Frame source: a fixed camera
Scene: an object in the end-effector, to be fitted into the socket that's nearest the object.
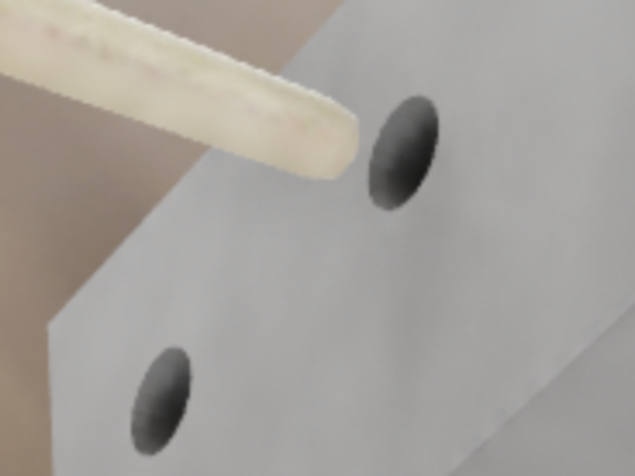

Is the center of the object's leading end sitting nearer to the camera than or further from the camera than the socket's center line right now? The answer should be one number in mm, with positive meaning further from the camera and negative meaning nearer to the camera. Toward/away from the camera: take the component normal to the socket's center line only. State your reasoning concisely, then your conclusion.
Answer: Leading end at (348,149), socket at (402,152)
Gap along the axis ≈ 6.4 mm
Pushed straight in, it lands at (426,178)
Its miss has a component of 31.3 px nearer to the camera
Scale that way ≈ 7.2 px/mm
Offset = 31.3 / 7.2 = 4.3 mm
=> -4.3

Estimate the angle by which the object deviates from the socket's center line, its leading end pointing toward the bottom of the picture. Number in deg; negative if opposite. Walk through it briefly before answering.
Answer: Leading end at (348,149)
20 mm back along its center line: (90,53)
If it were straight, that would be at (91,53)
The difference has a component of 0.1 px toward the top of the picture
At about 15.61 px/mm, that's 0.1 / 15.61 = 0.0 mm
Its rear end leans asin(0.0 / 20) = 0° that way
=> 0

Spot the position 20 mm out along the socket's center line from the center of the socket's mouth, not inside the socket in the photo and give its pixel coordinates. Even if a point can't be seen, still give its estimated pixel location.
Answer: (156,59)

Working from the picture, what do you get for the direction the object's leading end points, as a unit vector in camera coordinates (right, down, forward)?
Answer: [0.82, 0.34, 0.46]

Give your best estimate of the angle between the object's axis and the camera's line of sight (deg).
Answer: 62
